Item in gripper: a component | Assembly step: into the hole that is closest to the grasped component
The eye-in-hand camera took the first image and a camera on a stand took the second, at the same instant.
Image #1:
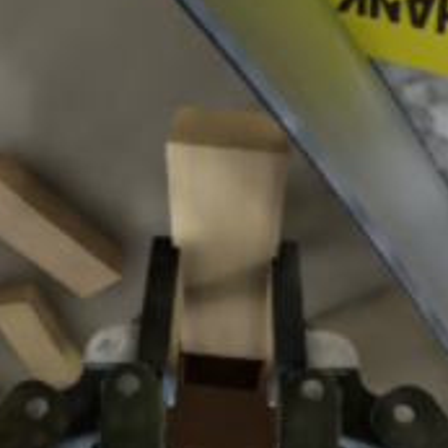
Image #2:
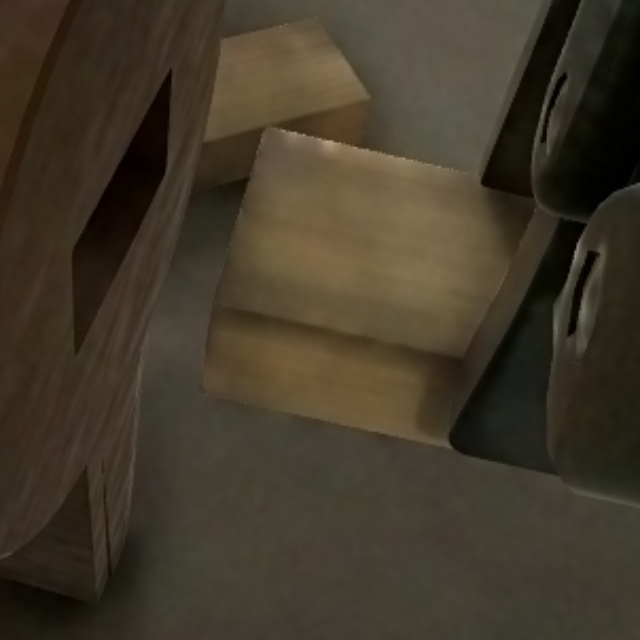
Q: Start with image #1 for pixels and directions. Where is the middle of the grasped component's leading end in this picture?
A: [226, 337]

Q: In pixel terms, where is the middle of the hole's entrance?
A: [223, 365]

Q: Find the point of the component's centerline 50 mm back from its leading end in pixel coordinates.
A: [228, 217]

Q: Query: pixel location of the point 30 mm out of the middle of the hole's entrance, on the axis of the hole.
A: [231, 309]

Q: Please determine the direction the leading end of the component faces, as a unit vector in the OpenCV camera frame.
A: [-0.09, 0.58, 0.81]

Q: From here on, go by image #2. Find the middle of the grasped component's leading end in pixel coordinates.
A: [232, 254]

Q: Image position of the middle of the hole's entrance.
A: [125, 207]

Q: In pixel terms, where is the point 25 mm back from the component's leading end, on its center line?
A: [467, 308]

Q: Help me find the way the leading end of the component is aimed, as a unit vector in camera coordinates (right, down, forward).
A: [-0.97, -0.23, -0.06]

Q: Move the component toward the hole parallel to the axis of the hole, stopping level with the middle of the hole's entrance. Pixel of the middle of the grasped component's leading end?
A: [126, 225]

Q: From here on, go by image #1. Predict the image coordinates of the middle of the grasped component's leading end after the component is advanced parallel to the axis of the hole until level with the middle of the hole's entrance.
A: [223, 357]

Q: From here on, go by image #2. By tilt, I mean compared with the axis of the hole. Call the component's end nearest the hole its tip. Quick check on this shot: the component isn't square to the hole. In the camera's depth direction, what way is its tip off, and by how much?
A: Toward the camera, 3°

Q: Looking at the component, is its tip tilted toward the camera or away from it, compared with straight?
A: toward

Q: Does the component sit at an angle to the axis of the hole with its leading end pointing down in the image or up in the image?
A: down

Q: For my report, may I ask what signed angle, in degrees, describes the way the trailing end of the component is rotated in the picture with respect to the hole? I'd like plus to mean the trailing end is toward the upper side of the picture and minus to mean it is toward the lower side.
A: +3°

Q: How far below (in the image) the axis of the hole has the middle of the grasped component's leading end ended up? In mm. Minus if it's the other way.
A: 1.7

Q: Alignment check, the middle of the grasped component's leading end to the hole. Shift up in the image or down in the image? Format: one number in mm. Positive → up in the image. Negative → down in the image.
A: 1.7

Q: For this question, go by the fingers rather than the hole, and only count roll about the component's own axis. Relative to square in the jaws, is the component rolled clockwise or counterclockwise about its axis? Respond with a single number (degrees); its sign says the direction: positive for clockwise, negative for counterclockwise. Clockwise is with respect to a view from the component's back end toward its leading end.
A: 5

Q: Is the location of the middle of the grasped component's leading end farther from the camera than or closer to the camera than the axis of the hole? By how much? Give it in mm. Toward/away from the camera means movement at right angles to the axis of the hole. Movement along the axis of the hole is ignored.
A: farther, 2.7 mm

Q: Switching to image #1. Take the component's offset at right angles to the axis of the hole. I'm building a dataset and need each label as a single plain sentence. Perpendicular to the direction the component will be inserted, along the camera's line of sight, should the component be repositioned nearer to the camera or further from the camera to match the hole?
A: It should be repositioned nearer to the camera.

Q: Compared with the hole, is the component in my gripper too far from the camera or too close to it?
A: It's too far from the camera.
